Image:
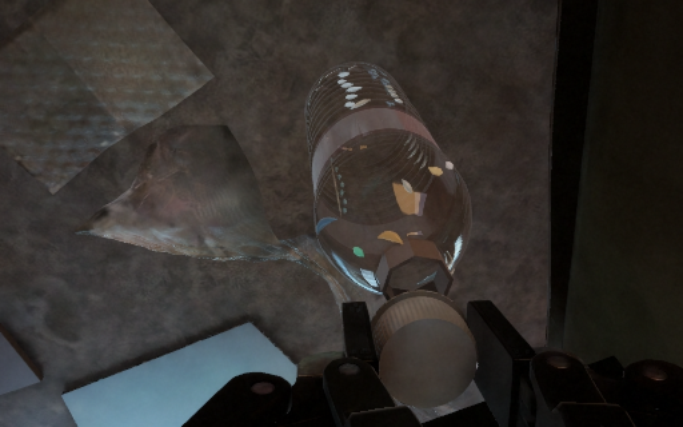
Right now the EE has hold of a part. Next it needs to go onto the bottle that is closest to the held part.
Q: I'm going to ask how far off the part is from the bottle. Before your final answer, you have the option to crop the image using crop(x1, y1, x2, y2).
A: crop(310, 217, 520, 427)
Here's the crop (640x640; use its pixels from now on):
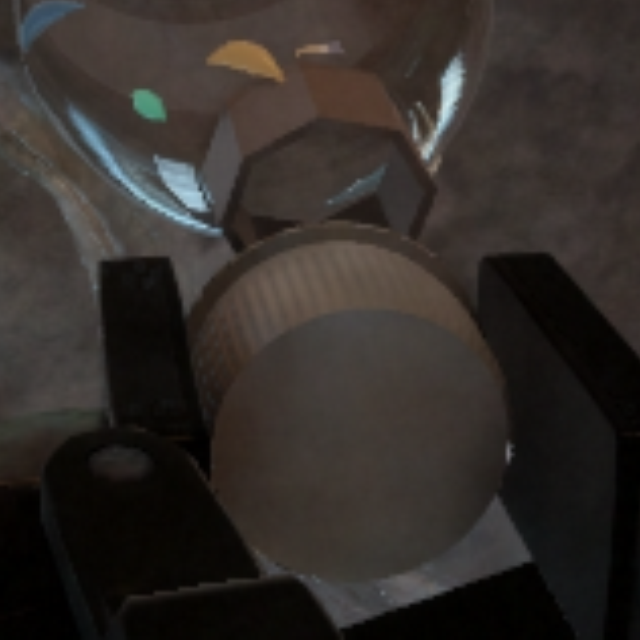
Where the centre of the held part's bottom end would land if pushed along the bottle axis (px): [282, 219]
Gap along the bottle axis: 24.5 mm
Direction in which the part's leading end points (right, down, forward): [-0.05, -0.23, 0.97]
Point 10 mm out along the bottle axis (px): [348, 265]
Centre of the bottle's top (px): [328, 209]
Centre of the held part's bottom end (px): [328, 368]
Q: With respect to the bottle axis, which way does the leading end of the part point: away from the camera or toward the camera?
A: Away
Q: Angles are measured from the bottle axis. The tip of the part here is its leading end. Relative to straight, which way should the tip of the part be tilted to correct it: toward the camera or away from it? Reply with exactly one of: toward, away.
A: toward
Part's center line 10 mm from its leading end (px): [348, 417]
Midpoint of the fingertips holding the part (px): [324, 350]
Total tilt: 15°
